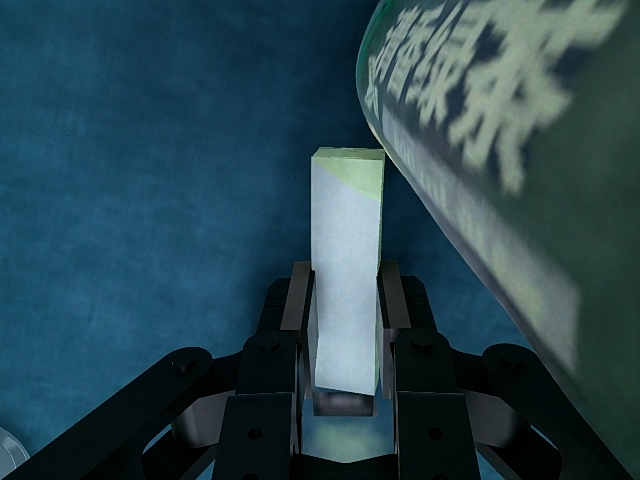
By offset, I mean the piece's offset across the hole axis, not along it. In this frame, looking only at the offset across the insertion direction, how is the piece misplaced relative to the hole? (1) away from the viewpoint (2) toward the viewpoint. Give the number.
2
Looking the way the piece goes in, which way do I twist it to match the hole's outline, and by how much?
Counterclockwise, 15°
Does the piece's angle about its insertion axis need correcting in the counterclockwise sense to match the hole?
Yes.
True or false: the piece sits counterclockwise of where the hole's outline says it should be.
False.
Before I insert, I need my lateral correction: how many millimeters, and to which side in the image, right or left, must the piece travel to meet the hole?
0.9 mm, left
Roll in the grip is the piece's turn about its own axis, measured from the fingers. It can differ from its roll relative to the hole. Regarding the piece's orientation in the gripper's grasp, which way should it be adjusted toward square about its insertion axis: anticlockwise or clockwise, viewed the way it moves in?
Anticlockwise
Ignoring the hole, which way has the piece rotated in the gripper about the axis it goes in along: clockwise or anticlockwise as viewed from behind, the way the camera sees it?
clockwise
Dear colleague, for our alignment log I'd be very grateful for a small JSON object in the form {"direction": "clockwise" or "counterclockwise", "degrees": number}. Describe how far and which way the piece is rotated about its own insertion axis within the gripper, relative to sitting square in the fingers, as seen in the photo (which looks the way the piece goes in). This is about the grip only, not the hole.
{"direction": "clockwise", "degrees": 13}
